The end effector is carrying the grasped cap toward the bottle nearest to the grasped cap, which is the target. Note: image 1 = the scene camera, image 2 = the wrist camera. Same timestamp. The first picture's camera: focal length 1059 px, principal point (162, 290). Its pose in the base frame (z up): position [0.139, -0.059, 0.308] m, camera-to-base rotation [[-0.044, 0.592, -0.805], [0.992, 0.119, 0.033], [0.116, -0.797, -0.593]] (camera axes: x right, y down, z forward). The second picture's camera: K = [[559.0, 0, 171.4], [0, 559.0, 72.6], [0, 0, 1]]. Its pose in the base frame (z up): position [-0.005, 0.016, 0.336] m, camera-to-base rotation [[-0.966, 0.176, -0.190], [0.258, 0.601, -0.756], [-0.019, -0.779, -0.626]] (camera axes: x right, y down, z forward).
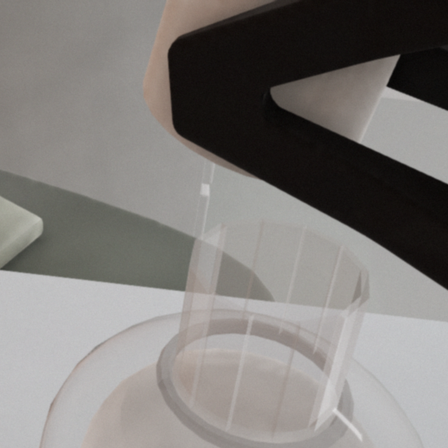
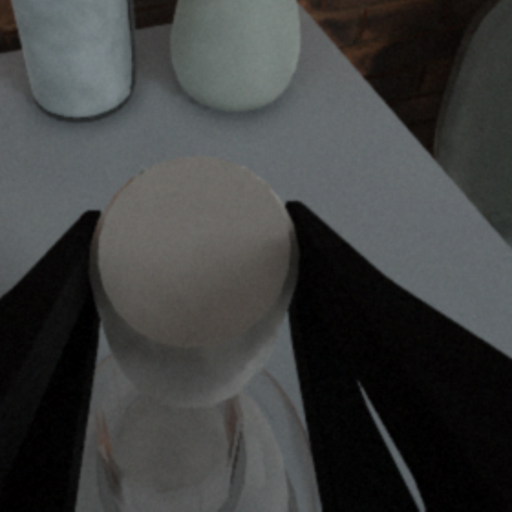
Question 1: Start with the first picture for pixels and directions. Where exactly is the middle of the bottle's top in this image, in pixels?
(280, 268)

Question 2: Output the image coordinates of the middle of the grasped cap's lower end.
(248, 117)

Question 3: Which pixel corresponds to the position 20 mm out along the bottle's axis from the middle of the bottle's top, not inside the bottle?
(302, 169)

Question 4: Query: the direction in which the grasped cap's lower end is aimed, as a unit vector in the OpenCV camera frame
[-0.28, 0.74, 0.62]

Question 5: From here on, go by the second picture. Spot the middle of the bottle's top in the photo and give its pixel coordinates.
(168, 411)

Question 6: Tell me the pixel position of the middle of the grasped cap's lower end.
(192, 304)

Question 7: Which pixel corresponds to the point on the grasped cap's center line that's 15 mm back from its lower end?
(193, 275)

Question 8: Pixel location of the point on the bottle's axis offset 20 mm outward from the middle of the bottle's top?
(166, 370)

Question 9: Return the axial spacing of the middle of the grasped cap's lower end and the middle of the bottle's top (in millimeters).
24.0

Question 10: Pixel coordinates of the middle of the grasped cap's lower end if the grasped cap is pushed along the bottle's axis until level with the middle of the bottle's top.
(192, 357)

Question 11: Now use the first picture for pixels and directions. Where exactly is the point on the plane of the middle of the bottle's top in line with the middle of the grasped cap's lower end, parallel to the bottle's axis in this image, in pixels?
(226, 235)

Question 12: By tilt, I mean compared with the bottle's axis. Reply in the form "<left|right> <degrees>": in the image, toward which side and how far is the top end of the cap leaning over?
right 10

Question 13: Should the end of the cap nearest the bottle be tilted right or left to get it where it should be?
right

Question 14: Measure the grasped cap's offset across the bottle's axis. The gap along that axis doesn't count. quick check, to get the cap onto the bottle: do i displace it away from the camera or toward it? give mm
toward the camera, 6.8 mm

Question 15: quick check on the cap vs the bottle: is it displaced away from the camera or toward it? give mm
away from the camera, 6.8 mm

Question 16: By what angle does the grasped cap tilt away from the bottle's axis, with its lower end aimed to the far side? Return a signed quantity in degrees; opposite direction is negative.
1

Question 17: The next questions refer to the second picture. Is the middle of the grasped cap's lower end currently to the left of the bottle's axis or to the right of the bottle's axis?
right

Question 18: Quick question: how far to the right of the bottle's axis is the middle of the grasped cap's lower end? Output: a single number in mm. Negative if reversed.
5.5
